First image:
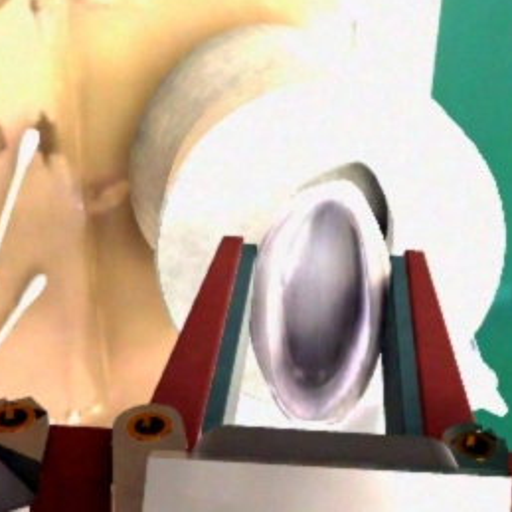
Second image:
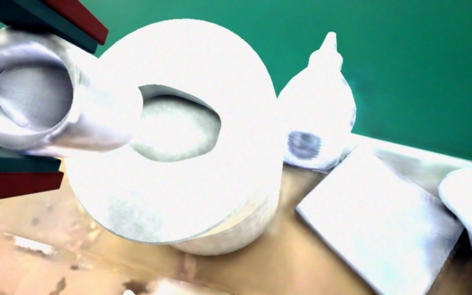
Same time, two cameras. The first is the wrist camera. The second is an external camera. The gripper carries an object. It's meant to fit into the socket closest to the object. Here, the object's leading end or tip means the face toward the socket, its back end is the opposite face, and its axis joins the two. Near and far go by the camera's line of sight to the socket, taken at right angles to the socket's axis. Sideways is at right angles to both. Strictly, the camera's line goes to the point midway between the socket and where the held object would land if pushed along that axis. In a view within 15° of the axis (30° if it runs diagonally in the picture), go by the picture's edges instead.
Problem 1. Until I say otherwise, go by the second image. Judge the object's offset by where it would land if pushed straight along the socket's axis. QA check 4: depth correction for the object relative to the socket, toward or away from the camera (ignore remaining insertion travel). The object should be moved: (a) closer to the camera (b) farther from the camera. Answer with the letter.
a
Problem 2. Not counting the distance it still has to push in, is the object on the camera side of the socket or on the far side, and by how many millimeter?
On the far side, 4.2 mm.
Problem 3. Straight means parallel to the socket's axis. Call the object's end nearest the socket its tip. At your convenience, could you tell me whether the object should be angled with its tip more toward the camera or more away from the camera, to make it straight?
Away
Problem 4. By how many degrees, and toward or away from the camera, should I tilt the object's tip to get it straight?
5 degrees, away from the camera.
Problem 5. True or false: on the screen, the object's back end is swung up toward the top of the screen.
False
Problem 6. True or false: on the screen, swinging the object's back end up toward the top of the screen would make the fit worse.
False
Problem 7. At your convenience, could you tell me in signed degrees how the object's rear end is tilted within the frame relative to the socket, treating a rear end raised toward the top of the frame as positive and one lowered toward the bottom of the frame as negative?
-7°
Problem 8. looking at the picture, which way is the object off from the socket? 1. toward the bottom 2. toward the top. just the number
1
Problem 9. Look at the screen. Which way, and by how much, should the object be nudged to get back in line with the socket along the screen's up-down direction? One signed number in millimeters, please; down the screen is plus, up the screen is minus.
-7.8 mm
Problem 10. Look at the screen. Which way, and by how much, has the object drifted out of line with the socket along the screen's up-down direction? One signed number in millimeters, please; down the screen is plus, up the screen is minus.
+7.8 mm
